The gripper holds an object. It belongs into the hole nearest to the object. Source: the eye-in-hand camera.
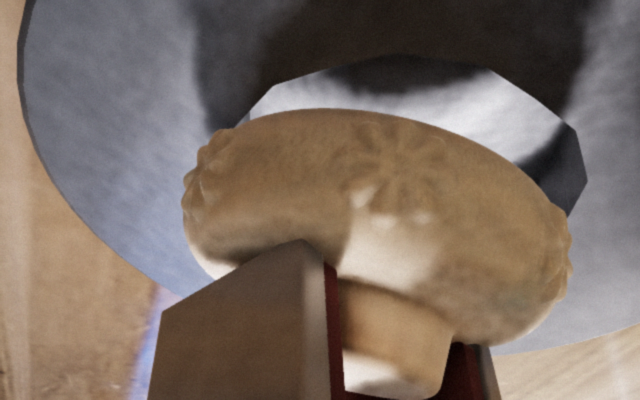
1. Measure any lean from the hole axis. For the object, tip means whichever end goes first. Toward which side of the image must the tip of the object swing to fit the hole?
Left

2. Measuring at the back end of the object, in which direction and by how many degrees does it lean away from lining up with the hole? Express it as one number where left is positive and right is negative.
+8°

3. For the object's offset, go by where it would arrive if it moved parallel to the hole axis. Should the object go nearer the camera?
No

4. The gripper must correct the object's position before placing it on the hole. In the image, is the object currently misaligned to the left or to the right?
To the left

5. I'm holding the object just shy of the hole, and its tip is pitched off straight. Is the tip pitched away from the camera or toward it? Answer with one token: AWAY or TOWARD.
TOWARD

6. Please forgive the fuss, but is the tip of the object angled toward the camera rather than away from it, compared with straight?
Yes
